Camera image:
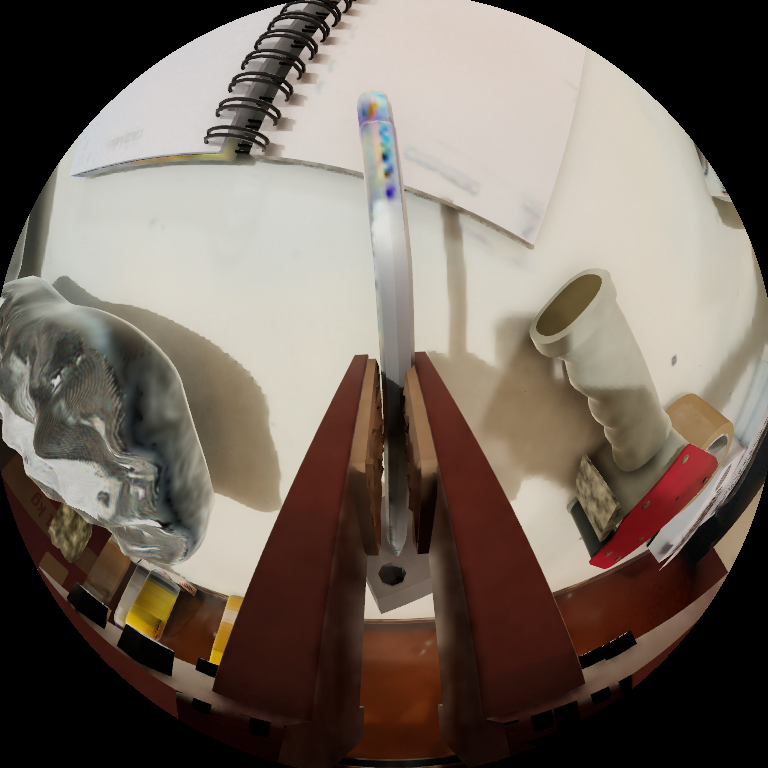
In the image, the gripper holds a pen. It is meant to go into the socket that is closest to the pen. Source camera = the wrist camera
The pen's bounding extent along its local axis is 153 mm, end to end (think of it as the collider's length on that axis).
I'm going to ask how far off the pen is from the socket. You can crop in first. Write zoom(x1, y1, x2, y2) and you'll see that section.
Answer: zoom(340, 510, 440, 610)
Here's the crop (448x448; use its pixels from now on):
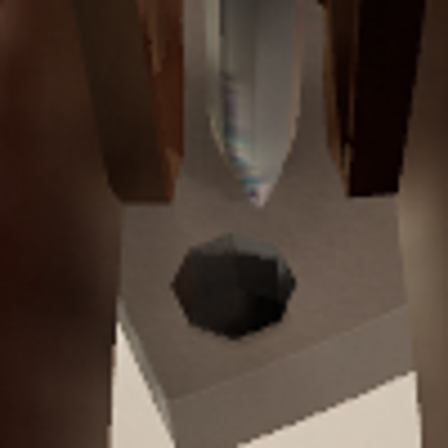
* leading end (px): x=258, y=203
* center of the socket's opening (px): x=234, y=285
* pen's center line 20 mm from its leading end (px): x=254, y=99
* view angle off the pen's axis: 28°
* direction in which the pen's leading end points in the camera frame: [0.05, 0.90, 0.44]
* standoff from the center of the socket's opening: 1.0 mm
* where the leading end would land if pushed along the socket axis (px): x=258, y=207
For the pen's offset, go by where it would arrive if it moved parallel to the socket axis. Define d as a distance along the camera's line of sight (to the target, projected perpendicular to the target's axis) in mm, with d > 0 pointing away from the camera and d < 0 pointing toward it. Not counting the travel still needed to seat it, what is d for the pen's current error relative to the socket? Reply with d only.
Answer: 8.6
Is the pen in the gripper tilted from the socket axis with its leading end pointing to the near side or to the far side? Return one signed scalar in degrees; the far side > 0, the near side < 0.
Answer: 0
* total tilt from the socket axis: 0°
